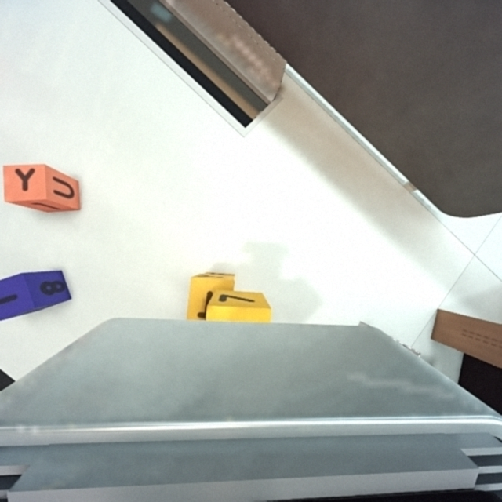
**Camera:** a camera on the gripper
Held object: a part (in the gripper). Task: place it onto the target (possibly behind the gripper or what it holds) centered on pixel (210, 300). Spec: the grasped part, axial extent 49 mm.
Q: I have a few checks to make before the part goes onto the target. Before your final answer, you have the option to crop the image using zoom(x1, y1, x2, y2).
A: zoom(170, 230, 330, 390)
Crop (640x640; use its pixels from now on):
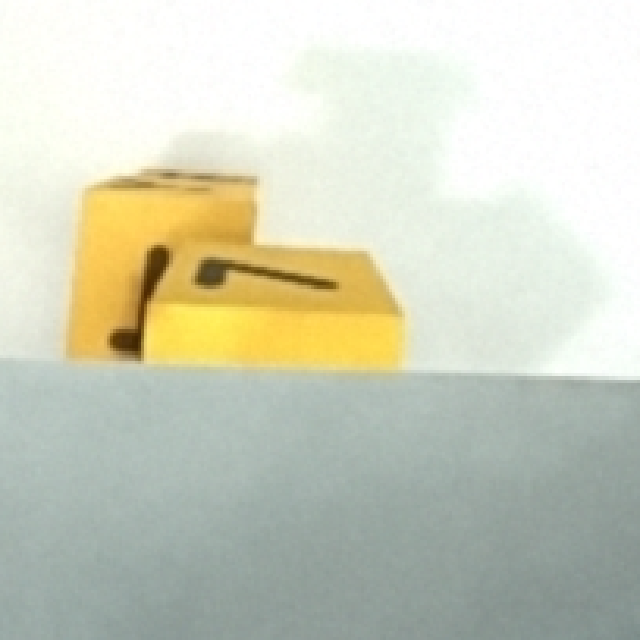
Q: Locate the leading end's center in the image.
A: (269, 338)
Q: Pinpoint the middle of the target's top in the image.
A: (161, 282)
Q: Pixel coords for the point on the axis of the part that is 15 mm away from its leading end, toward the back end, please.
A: (269, 362)
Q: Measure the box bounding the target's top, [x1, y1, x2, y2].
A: [62, 188, 256, 374]
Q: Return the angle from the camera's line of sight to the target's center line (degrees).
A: 16°
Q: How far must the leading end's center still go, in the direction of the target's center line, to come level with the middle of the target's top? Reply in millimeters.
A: Unclear at this size: probably 12 to 33 mm. A closer look would settle it.
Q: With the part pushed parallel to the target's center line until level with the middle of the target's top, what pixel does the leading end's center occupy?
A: (268, 318)
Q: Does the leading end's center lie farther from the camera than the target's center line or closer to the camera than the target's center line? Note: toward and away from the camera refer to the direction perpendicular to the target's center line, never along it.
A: farther
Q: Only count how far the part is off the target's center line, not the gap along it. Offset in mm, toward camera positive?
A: -4.1 mm
